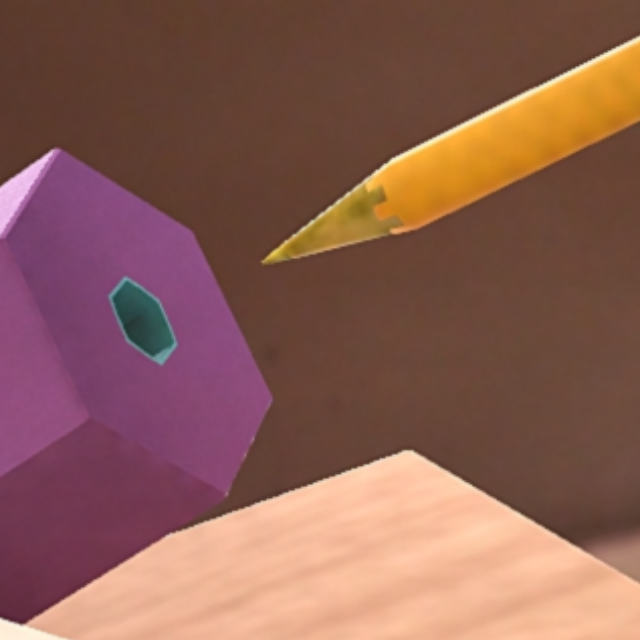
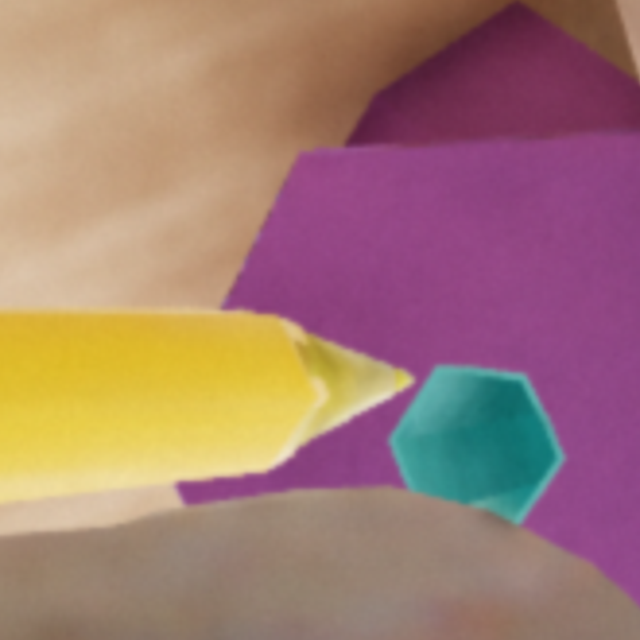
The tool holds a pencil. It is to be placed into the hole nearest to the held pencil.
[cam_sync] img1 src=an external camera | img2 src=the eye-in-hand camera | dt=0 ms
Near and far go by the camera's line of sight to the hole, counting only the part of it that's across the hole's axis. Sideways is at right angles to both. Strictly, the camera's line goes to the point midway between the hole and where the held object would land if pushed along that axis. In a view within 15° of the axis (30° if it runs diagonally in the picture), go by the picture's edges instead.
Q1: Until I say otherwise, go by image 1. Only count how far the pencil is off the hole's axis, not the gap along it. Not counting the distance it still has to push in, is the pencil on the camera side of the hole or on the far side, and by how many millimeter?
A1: On the camera side, 5.2 mm.
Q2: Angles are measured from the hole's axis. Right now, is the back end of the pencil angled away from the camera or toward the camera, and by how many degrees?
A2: Away from the camera, 5.7 degrees
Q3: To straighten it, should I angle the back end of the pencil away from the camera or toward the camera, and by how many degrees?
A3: Toward the camera, 5.7 degrees
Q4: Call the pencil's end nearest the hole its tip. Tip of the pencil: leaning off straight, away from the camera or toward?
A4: Toward
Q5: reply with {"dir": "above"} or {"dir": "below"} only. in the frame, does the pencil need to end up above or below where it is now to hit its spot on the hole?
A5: {"dir": "above"}
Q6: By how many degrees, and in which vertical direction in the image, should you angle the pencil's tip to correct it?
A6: 6.6° down
